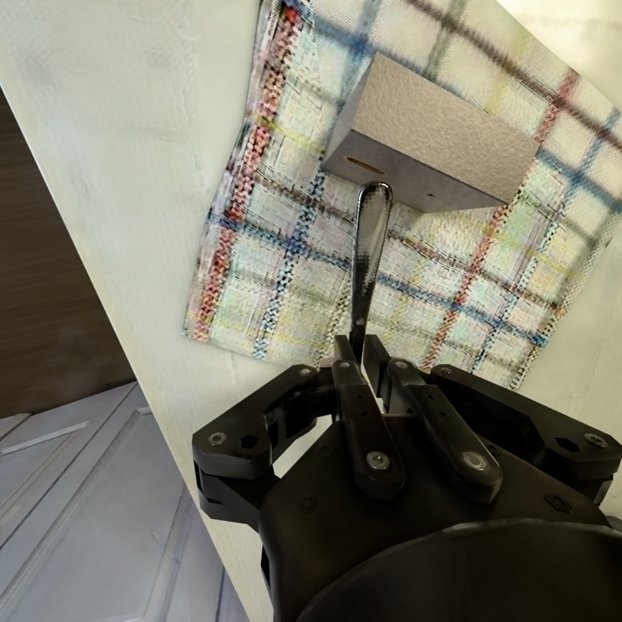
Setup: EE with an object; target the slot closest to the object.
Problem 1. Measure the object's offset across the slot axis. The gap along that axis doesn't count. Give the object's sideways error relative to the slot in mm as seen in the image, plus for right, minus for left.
+8 mm

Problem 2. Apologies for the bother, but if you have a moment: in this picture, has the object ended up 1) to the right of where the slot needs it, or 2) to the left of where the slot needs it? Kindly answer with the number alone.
1

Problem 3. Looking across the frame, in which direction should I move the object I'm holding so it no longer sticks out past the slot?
To the left.

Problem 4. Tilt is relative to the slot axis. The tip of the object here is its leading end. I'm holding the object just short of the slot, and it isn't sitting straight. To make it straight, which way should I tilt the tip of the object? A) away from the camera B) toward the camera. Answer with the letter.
A

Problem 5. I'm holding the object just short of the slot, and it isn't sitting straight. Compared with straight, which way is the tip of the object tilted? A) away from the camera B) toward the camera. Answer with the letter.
B

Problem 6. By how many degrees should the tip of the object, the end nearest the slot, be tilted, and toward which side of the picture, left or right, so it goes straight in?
15° to the right

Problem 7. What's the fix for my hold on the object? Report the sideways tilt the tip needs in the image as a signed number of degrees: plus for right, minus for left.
15°

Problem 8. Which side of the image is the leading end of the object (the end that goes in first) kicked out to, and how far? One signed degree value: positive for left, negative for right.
15°
